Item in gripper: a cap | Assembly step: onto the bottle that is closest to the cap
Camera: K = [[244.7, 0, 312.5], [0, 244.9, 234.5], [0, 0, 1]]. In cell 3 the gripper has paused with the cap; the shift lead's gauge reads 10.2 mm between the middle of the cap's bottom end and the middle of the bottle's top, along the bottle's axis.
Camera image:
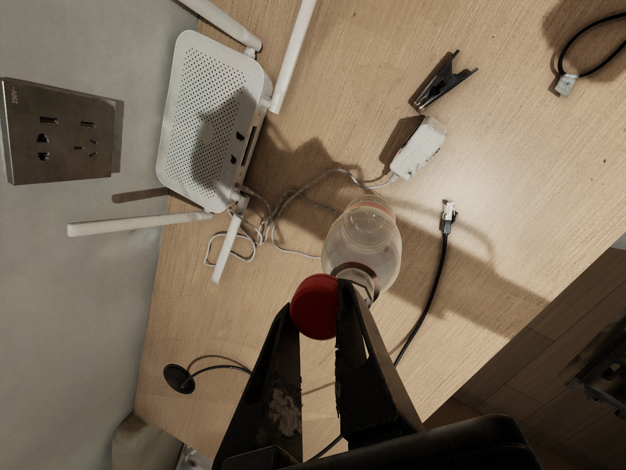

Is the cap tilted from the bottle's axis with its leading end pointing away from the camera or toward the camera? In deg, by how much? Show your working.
Leading end at (323, 299)
10 mm back along its center line: (320, 308)
If it were straight, that would be at (318, 310)
The difference has a component of 1.7 px toward the camera
At about 1.6 px/mm, that's 1.7 / 1.6 = 1.1 mm
Its back end leans asin(1.1 / 10) = 6° that way, so its leading end points away from the camera
So: away, 6°

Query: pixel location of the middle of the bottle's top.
(350, 299)

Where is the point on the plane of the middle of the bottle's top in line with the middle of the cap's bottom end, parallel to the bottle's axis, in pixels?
(327, 289)

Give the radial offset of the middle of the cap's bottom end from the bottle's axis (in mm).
14.5 mm

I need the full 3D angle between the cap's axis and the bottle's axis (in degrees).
6°
